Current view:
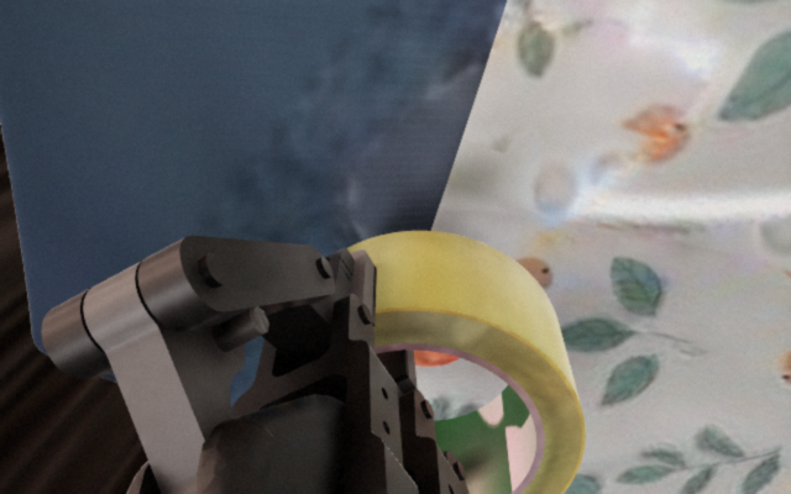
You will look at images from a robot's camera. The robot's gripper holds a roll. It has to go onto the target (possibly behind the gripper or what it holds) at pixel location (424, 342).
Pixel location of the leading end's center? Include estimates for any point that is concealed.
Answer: (422, 349)
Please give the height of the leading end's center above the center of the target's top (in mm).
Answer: 4
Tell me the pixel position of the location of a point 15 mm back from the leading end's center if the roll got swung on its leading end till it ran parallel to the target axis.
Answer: (418, 374)
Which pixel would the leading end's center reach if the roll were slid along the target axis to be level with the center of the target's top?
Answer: (424, 343)
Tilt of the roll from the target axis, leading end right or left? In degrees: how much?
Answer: 4 degrees left
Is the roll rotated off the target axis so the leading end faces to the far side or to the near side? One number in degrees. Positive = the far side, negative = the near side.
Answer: -1
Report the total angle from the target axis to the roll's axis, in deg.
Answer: 4
